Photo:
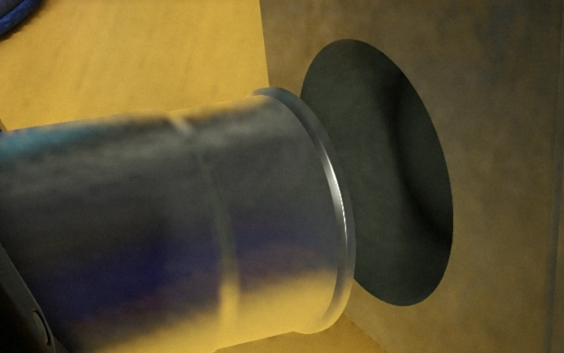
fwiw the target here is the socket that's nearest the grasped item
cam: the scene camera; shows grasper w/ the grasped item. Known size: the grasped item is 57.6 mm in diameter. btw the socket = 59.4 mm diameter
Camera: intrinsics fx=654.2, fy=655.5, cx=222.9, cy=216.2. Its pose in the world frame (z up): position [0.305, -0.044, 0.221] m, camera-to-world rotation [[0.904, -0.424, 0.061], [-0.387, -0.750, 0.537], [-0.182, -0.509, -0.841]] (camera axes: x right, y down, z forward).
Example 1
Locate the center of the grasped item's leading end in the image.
(283, 211)

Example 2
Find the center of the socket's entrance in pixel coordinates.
(362, 176)

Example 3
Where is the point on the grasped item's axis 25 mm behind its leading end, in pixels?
(184, 231)

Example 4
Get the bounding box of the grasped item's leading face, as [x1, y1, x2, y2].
[231, 87, 355, 331]

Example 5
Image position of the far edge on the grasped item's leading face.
(237, 223)

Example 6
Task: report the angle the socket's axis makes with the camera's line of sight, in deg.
61

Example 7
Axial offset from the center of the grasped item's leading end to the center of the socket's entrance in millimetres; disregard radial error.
14.3 mm

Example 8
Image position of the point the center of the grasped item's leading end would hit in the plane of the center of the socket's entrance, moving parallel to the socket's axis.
(336, 195)

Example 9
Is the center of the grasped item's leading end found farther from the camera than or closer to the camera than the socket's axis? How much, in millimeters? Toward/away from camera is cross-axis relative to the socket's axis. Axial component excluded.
14.4 mm farther

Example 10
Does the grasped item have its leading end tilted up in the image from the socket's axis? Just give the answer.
no

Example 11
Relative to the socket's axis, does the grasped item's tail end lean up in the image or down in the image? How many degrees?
4 degrees up

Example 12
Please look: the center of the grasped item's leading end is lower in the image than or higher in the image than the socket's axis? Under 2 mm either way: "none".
lower

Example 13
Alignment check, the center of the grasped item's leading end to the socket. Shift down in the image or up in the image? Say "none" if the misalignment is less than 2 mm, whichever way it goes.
up

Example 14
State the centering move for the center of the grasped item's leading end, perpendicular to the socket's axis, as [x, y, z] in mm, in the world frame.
[3.7, -5.9, 12.9]

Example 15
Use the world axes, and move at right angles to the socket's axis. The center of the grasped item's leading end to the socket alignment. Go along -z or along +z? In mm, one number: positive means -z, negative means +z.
-12.9

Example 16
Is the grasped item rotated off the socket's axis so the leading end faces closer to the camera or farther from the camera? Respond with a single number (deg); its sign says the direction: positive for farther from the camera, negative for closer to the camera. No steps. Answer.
5

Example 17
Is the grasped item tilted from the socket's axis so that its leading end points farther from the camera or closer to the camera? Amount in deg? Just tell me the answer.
5 degrees farther

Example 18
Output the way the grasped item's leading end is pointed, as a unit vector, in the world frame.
[0.92, -0.01, -0.38]
